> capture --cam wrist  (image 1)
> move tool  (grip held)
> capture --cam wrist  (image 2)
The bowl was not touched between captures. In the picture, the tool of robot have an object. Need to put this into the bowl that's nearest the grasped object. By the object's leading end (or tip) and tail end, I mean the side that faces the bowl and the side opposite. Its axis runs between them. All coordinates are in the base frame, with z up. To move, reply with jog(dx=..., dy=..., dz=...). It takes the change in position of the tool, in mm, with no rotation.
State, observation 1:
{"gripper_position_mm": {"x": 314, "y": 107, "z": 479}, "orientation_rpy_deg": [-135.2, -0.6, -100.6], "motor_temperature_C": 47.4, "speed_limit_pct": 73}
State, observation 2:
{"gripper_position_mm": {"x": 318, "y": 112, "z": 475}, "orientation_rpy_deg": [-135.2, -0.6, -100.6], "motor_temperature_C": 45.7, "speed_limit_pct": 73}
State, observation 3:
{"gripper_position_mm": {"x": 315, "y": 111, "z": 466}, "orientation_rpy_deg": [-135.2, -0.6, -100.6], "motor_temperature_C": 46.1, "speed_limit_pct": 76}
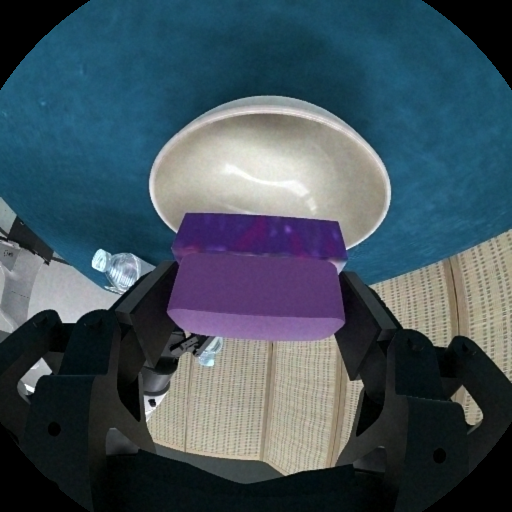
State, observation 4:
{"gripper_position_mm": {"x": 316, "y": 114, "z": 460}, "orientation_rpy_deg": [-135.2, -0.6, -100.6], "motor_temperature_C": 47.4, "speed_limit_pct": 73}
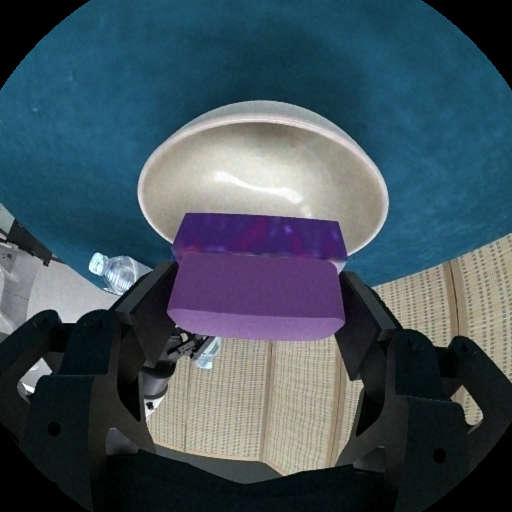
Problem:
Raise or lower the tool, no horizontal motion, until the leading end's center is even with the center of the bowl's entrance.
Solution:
jog(dx=0, dy=0, dz=-9)
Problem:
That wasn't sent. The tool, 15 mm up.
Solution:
jog(dx=0, dy=0, dz=15)
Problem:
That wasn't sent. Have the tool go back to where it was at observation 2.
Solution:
jog(dx=2, dy=-2, dz=15)
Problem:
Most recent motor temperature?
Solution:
47.4 C
